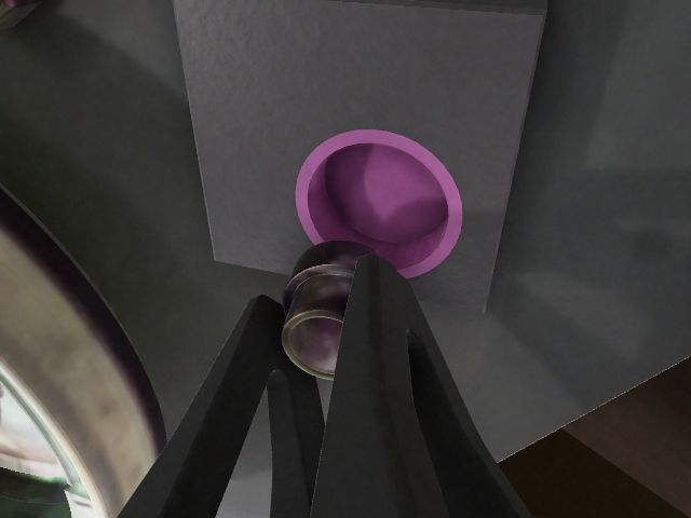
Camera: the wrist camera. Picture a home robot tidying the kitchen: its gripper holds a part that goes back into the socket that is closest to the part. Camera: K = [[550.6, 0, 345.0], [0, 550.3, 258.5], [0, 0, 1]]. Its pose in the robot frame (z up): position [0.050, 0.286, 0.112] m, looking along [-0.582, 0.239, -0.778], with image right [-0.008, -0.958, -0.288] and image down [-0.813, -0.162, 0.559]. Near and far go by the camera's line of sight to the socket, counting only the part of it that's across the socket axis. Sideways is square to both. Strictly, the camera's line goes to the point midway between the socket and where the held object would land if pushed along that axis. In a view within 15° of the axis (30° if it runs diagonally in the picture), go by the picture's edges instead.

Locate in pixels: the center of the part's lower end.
(347, 286)
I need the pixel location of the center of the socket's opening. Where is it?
(375, 211)
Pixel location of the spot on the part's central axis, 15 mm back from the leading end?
(332, 332)
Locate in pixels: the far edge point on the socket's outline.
(351, 262)
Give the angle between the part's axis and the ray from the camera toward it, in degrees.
40°
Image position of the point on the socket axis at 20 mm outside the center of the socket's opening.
(347, 266)
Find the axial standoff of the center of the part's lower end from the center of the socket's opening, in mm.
5 mm
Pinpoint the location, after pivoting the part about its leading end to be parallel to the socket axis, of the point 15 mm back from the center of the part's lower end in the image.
(326, 331)
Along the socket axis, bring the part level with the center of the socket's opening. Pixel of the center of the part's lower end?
(354, 271)
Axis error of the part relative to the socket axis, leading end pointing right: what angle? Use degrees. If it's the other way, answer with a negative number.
-4
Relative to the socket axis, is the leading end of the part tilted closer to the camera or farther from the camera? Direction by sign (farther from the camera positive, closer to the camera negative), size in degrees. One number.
+2
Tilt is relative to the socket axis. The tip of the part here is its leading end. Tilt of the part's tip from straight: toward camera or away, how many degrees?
Away, 2°
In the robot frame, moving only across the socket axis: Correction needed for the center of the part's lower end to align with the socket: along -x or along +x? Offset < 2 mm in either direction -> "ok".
+x
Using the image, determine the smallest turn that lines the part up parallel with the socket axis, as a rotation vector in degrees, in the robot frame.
[-5, 0, 0]
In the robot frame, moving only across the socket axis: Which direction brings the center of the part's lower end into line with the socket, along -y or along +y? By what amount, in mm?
-y, 4 mm
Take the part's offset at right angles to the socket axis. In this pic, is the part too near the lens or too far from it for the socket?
Too far
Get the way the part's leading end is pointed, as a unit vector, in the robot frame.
[0.00, 0.08, -1.00]
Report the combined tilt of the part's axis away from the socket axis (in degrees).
5°
